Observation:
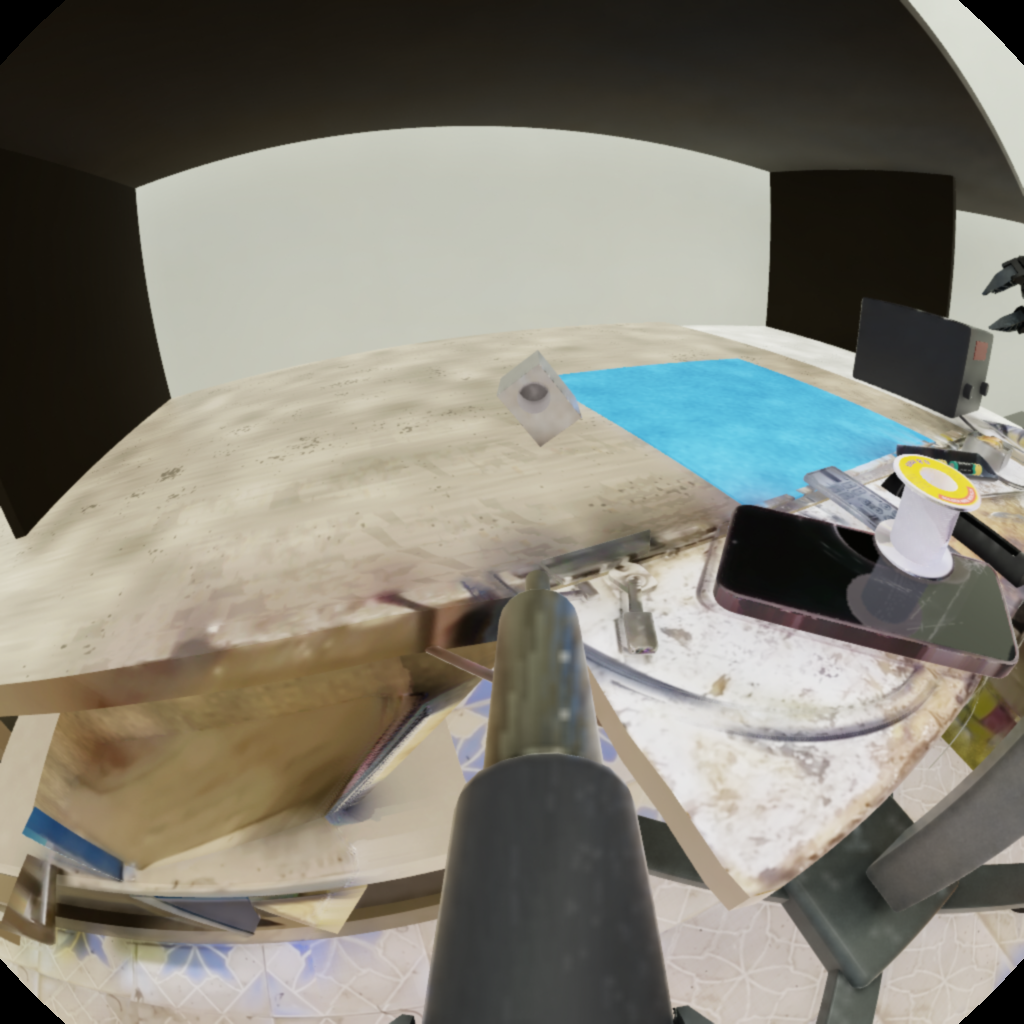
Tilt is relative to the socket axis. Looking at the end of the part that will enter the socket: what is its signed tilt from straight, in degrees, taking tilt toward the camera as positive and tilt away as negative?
-12.5°
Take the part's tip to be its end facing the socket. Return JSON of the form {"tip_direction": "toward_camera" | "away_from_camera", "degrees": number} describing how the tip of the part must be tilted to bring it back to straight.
{"tip_direction": "toward_camera", "degrees": 12.5}
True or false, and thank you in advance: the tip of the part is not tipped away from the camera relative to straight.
False
